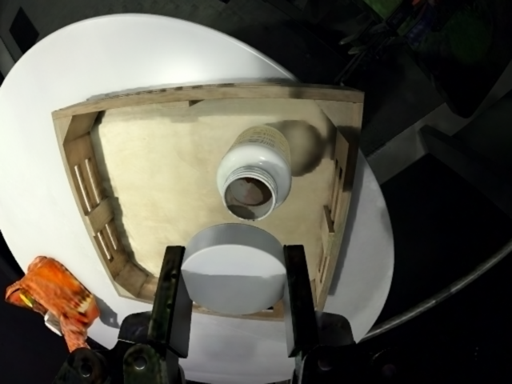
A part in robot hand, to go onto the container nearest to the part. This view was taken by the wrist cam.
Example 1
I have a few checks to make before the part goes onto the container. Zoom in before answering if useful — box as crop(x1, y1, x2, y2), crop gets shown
crop(110, 60, 390, 340)
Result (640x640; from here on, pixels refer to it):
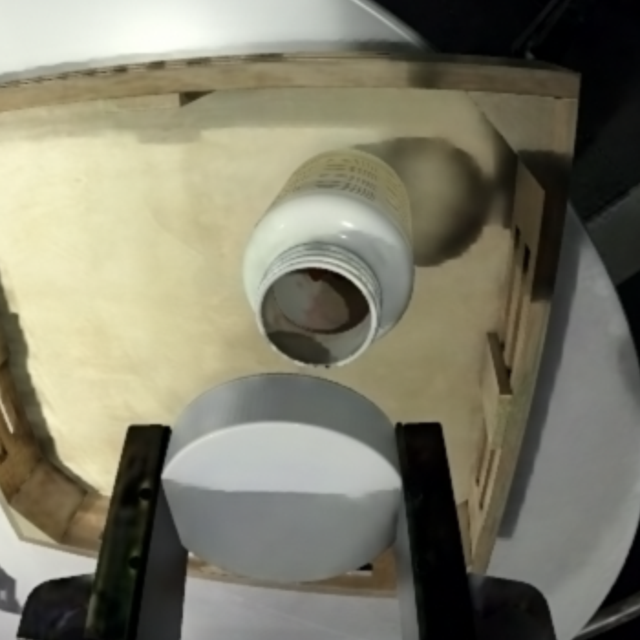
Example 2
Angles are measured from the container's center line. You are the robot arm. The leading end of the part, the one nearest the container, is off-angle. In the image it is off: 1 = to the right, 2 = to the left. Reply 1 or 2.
2
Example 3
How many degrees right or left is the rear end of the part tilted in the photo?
8° right.
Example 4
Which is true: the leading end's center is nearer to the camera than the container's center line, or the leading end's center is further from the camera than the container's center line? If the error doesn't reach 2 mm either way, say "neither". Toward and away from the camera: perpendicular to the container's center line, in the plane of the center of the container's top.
Nearer
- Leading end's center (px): (284, 466)
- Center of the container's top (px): (314, 317)
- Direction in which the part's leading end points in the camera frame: [-0.03, -0.49, 0.87]
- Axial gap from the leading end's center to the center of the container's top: 70.2 mm
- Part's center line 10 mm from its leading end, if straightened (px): (273, 509)
